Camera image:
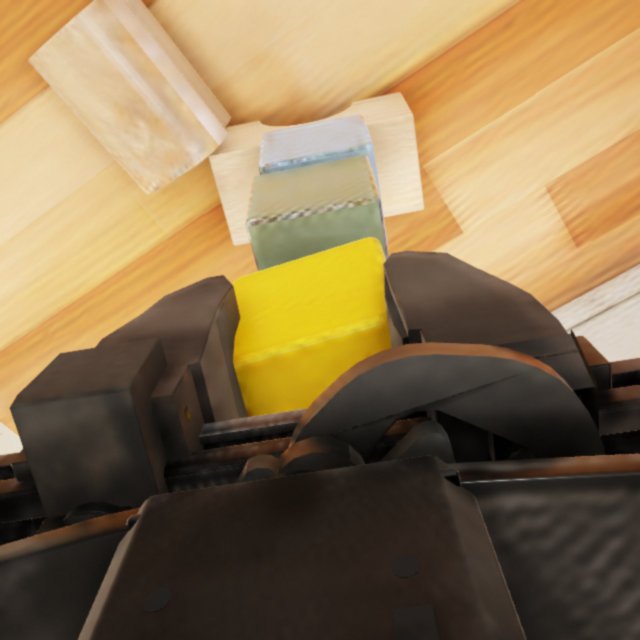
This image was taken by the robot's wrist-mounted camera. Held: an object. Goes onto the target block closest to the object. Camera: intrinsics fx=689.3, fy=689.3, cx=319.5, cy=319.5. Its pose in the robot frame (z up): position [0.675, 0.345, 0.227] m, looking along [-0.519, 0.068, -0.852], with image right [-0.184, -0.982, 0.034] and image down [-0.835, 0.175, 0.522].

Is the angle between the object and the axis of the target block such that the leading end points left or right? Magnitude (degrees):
0 deg
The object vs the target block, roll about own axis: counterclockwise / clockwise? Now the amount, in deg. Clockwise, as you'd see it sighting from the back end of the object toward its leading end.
7 deg counterclockwise
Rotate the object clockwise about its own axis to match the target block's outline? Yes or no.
yes
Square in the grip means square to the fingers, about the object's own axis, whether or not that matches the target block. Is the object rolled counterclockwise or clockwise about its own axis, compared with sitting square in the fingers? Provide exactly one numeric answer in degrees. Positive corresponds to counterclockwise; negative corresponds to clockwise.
9
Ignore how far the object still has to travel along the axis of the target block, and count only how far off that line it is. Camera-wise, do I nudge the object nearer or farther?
farther
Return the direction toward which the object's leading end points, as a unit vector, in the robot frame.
[-0.01, -0.01, -1.00]
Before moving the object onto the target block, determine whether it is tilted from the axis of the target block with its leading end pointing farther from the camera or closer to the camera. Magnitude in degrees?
1 deg farther
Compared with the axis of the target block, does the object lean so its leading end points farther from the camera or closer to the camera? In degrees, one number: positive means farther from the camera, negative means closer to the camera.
1
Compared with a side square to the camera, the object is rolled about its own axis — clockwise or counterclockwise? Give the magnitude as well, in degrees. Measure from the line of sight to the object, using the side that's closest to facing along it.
15 deg counterclockwise
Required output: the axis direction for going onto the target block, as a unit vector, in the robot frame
[0.00, 0.00, -1.00]
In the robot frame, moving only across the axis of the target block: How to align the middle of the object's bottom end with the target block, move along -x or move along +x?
-x
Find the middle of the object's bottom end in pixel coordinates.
[326, 319]
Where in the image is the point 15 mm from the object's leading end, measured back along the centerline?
[329, 363]
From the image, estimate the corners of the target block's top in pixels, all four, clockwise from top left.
[243, 222], [380, 196], [398, 312], [273, 334]
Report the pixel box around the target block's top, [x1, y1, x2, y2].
[243, 196, 398, 334]
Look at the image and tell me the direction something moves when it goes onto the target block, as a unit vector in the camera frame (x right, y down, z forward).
[-0.03, -0.52, 0.85]
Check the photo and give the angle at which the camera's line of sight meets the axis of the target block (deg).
27
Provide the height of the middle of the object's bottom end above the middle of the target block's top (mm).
24.6
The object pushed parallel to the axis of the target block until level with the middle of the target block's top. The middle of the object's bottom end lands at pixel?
[322, 262]
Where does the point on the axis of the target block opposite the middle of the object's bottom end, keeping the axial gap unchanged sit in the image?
[329, 327]
